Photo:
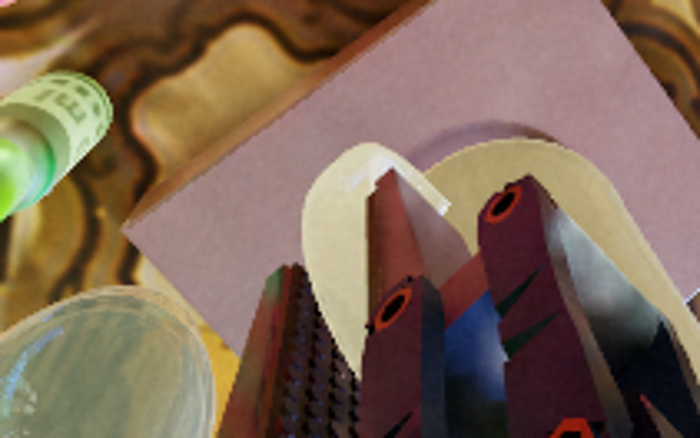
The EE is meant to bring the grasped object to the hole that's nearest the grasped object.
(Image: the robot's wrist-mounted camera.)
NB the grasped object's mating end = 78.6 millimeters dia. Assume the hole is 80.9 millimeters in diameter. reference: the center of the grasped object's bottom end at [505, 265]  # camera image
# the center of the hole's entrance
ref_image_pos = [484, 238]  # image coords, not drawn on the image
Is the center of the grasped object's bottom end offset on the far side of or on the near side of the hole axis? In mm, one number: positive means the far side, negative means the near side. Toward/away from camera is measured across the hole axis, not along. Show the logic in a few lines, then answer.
Leading end at [505, 265], hole at [484, 238]
Gap along the axis ≈ 33.5 mm
Pushed straight in, it lands at [490, 219]
Its miss has a component of 15.4 px to the near side
Scale that way ≈ 2.8 px/mm
Offset = 15.4 / 2.8 = 5.5 mm
So: -5.5
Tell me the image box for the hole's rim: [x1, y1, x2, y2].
[359, 121, 600, 354]
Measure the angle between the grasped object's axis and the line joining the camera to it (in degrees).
30
